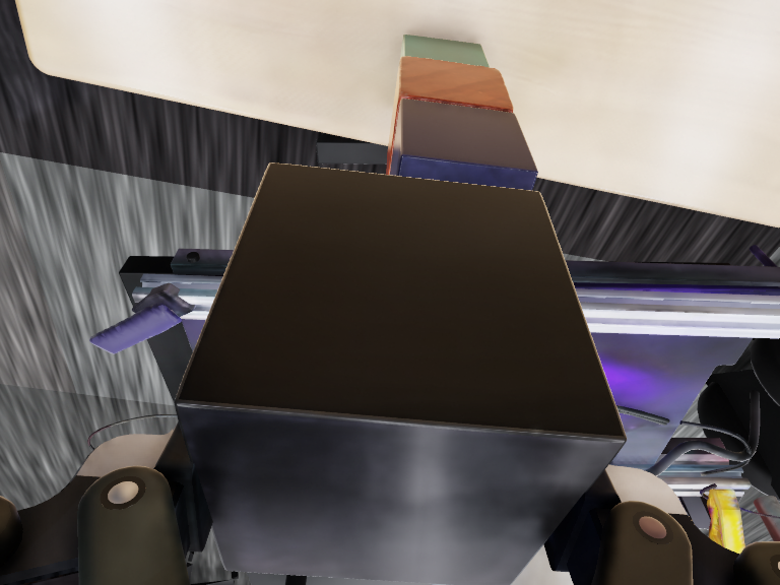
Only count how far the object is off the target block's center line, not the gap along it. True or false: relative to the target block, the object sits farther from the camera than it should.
False

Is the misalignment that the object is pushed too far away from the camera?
No

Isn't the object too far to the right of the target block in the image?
No

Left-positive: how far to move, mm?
-21.7 mm
